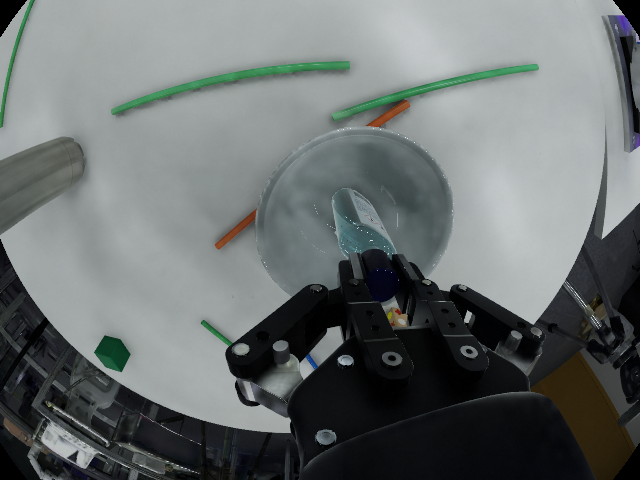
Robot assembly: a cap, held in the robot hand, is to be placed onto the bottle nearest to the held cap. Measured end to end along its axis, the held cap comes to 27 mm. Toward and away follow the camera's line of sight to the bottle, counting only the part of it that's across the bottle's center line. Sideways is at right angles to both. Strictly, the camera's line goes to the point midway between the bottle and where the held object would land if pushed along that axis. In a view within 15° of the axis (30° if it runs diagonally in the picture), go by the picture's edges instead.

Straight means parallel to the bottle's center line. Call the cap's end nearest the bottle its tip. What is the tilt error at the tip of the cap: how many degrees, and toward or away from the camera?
4.7° away from the camera
